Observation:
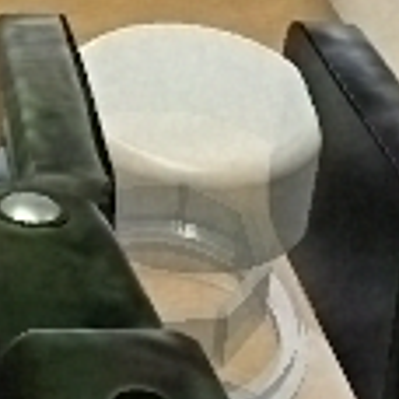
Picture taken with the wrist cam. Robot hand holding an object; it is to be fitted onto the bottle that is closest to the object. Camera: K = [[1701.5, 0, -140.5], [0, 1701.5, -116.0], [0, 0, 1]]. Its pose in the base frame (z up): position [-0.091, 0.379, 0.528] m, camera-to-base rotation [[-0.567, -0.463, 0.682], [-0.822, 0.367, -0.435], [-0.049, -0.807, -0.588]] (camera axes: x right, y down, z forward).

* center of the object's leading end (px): [177, 186]
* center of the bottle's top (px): [167, 244]
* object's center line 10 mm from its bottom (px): [189, 100]
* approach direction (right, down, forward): [0.05, 0.81, 0.59]
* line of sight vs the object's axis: 53.3°
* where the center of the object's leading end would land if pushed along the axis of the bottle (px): [172, 243]
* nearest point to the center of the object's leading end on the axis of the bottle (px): [172, 188]
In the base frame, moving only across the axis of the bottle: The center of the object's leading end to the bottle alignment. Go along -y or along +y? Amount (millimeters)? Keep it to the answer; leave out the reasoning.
0 mm
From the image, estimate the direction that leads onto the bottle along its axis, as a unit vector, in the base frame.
[0.00, 0.00, -1.00]
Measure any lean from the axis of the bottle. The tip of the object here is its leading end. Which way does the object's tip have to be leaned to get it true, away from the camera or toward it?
Away
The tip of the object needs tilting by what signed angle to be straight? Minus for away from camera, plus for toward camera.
-9.1°
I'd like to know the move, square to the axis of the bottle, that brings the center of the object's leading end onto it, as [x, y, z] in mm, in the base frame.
[0.2, 0.5, 0.0]
